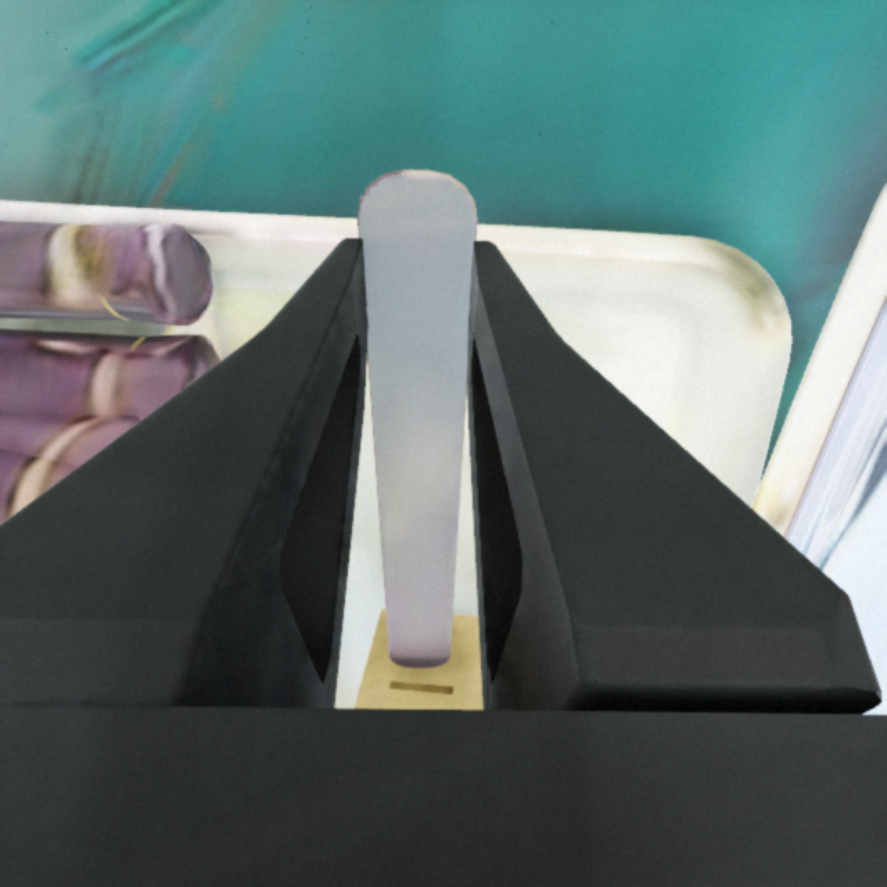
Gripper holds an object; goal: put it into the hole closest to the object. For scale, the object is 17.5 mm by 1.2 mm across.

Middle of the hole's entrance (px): [420, 687]
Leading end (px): [419, 666]
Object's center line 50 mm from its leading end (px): [419, 570]
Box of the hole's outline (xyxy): [388, 680, 453, 694]
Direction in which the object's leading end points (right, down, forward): [-0.02, 0.69, 0.72]
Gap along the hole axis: 1.9 mm
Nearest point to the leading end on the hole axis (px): [420, 683]
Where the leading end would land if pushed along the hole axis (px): [420, 670]
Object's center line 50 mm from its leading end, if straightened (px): [401, 546]
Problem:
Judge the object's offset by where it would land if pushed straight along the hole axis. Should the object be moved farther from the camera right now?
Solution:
No
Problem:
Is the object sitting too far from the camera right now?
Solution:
Yes
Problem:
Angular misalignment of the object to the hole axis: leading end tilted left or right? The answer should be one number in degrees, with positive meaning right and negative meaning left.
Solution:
-4
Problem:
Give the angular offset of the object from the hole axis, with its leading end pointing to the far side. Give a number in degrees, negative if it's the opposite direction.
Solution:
9
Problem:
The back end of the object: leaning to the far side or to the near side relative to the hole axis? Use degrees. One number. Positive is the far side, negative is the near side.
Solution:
-9
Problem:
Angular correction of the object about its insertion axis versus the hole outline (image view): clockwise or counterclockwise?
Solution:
clockwise
